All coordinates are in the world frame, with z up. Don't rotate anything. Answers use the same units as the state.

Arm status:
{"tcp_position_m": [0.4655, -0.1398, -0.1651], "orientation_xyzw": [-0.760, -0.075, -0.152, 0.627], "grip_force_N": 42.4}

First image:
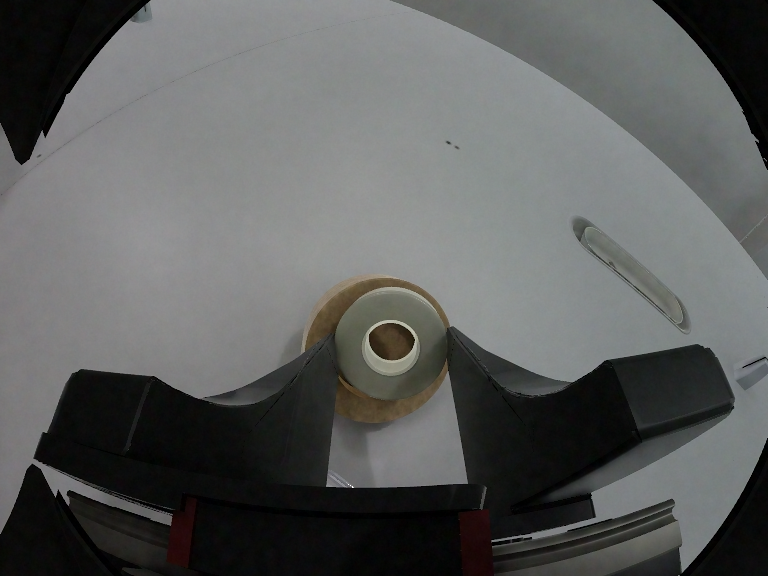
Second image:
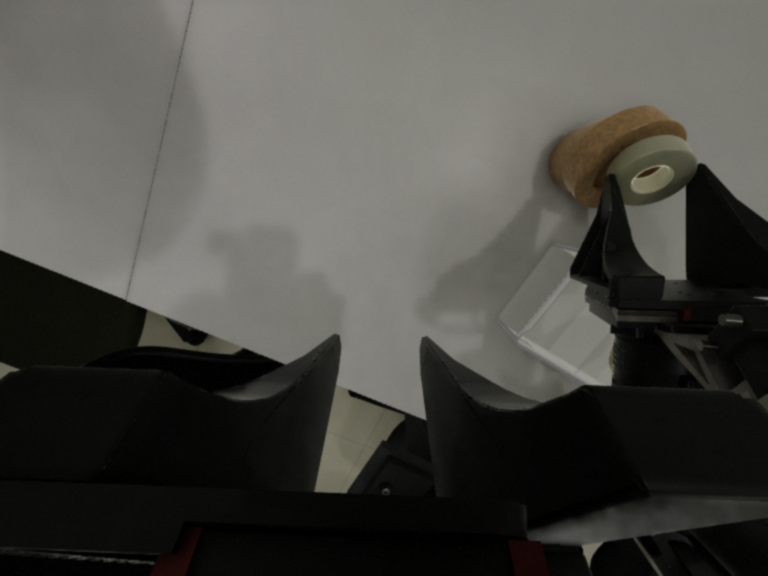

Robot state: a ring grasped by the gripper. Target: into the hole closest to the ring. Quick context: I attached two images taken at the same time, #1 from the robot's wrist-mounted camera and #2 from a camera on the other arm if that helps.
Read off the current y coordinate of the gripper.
-0.1398
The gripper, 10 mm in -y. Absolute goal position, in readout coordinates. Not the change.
[0.4655, -0.1498, -0.1651]
